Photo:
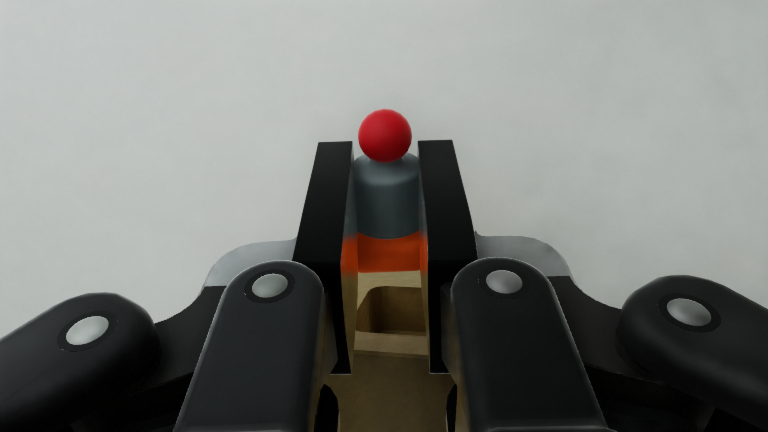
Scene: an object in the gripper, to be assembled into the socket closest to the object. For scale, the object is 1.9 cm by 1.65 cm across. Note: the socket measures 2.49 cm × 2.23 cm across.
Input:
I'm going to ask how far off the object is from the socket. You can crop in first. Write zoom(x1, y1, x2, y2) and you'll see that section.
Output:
zoom(190, 80, 530, 420)
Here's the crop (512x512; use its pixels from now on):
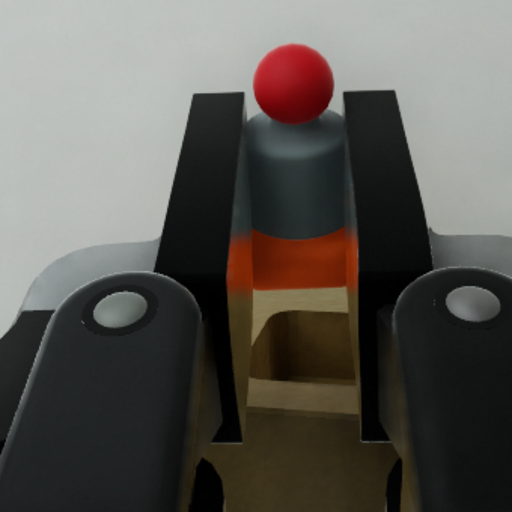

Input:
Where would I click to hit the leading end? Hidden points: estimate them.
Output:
[299, 254]

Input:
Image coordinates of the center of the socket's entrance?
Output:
[328, 344]

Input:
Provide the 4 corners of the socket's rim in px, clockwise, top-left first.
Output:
[273, 309], [408, 315], [397, 388], [233, 377]

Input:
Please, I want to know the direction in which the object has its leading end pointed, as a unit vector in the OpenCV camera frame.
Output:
[0.04, 0.83, 0.55]

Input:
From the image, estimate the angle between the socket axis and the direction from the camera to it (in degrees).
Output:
65

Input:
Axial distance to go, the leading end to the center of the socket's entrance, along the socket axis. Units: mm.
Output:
15.1 mm

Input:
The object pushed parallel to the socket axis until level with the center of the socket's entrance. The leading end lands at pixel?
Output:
[303, 353]

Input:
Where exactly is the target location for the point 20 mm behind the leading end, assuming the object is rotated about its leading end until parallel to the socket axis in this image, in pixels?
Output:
[295, 112]

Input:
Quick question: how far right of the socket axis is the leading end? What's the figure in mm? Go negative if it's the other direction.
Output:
-3.7

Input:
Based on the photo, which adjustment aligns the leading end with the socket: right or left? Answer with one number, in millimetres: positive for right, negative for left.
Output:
3.7

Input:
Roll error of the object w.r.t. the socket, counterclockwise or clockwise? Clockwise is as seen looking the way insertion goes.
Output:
counterclockwise

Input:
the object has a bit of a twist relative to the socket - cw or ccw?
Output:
ccw

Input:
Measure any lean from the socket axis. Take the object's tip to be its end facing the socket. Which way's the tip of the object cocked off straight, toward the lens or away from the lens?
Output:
Away

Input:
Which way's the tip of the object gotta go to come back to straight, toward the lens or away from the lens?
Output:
Toward

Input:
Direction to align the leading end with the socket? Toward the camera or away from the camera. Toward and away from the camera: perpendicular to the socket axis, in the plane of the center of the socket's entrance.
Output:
away

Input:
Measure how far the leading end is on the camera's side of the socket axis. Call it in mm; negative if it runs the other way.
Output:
3.0
